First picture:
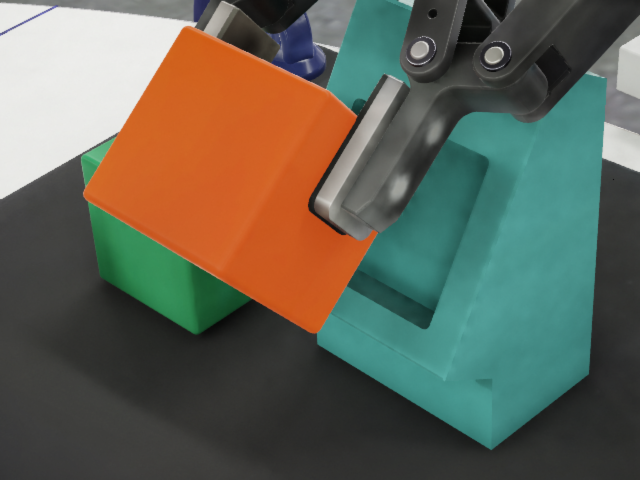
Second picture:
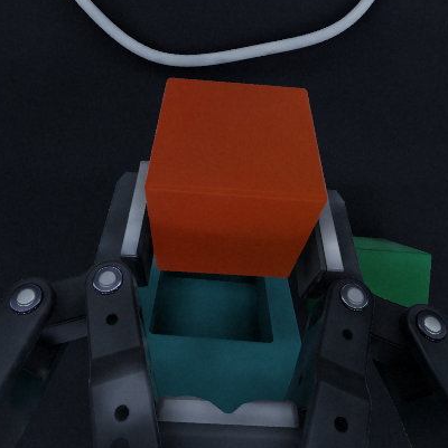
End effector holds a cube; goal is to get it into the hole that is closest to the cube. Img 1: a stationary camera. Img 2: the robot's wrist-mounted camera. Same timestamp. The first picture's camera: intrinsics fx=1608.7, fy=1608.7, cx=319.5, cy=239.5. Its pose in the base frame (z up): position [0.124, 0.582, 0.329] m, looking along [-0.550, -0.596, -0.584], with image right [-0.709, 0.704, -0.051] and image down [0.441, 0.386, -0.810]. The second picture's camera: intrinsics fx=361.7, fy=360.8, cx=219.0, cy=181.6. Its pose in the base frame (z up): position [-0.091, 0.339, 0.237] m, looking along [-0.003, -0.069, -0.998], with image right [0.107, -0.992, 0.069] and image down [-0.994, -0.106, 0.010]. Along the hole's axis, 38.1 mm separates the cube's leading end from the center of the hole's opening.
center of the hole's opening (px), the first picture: [390, 211]
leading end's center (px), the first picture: [298, 215]
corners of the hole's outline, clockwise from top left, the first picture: [356, 95], [491, 159], [427, 332], [299, 259]
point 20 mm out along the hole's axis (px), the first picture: [346, 208]
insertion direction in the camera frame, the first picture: [0.64, 0.03, 0.77]
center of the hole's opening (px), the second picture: [212, 289]
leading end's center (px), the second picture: [224, 219]
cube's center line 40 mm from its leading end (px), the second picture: [234, 151]
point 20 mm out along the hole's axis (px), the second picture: [218, 257]
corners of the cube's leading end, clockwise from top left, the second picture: [171, 169], [279, 177], [289, 280], [155, 271]
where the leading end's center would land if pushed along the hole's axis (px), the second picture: [213, 284]
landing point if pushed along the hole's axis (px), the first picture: [386, 221]
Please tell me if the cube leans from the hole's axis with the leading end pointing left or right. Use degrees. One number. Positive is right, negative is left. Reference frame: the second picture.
1
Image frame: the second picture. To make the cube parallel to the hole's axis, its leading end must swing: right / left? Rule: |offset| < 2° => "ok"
ok
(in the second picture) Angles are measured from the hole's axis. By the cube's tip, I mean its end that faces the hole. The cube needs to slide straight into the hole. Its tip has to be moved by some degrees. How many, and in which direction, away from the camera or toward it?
20 degrees, toward the camera.
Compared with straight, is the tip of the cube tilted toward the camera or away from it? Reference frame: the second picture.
The tip is tilted 20° away from the camera.
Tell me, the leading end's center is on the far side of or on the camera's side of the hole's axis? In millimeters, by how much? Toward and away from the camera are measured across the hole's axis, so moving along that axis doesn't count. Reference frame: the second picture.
far side, 3.1 mm
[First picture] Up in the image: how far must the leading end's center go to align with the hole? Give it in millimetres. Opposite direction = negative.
2.9
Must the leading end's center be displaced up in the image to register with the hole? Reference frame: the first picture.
yes
